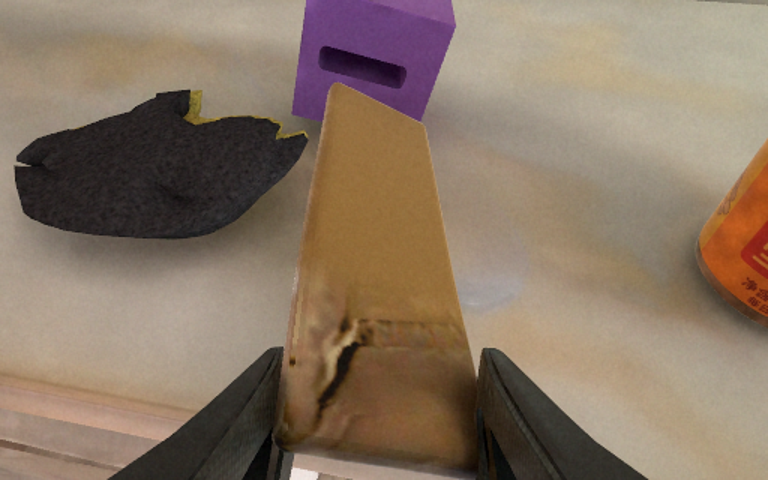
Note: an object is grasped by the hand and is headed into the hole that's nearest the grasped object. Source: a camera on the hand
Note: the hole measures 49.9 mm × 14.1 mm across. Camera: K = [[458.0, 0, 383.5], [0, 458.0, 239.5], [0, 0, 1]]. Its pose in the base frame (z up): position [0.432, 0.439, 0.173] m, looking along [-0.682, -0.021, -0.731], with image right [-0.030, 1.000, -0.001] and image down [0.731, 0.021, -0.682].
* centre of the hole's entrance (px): (362, 68)
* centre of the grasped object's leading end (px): (377, 110)
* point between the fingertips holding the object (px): (380, 373)
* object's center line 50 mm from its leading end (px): (380, 174)
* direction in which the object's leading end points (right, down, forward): [-0.03, -0.66, 0.75]
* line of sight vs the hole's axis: 26.7 degrees
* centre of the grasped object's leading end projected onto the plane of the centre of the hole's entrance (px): (382, 38)
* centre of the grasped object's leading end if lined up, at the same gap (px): (353, 142)
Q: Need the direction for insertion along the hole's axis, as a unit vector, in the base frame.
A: [-1.00, 0.00, 0.00]
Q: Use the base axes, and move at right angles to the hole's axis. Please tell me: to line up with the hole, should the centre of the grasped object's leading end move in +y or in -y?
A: -y
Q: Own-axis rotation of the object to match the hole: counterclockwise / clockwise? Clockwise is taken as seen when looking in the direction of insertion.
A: counterclockwise
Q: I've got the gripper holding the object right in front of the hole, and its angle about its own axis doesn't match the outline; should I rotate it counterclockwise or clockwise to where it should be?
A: Rotate it 13.5° counterclockwise.
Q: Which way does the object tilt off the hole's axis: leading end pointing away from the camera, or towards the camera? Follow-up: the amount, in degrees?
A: away, 6.3 degrees
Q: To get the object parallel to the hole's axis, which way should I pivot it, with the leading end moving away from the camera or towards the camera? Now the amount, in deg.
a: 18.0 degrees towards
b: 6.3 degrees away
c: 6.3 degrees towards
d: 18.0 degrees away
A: c
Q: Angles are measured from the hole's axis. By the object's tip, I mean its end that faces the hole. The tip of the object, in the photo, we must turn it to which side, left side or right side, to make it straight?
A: right
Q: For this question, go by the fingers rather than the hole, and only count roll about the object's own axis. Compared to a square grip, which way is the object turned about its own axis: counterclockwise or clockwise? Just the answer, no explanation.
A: clockwise
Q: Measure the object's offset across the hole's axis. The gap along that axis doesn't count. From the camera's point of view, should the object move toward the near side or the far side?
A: Toward the far side.
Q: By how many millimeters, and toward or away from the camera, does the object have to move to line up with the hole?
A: 17.8 mm away from the camera.
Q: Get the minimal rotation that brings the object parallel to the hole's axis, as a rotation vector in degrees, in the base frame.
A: [0, 6, -3]
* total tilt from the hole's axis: 6.8 degrees
